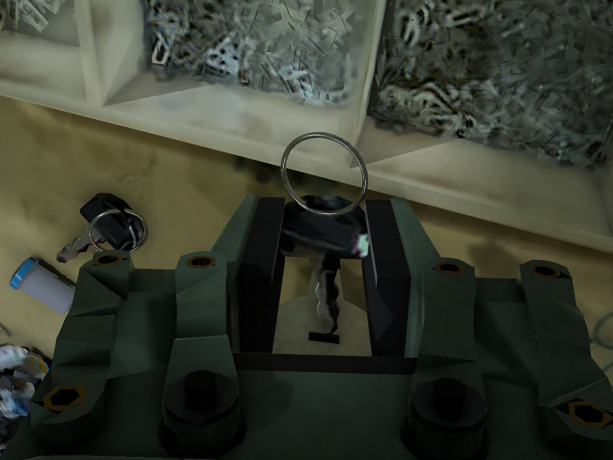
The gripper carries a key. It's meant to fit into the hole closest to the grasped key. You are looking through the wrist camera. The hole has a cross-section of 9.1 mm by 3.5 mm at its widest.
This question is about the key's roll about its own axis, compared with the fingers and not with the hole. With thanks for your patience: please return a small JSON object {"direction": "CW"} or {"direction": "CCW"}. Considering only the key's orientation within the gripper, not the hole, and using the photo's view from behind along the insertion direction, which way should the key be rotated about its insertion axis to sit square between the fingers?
{"direction": "CCW"}

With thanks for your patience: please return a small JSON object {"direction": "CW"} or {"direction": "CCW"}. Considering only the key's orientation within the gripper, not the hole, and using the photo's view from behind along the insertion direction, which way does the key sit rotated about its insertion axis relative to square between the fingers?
{"direction": "CW"}

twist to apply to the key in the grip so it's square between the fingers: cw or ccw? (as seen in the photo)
ccw

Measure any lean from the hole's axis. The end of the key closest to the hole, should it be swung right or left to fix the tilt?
It should be swung left.

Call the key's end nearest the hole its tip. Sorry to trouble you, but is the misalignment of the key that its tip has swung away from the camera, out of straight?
Yes

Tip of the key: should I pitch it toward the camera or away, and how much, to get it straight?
Toward, 3°

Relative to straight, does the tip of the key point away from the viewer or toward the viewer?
away

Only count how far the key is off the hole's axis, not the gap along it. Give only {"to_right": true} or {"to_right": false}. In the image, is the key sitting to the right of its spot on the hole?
{"to_right": true}

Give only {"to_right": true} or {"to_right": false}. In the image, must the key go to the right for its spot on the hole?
{"to_right": false}
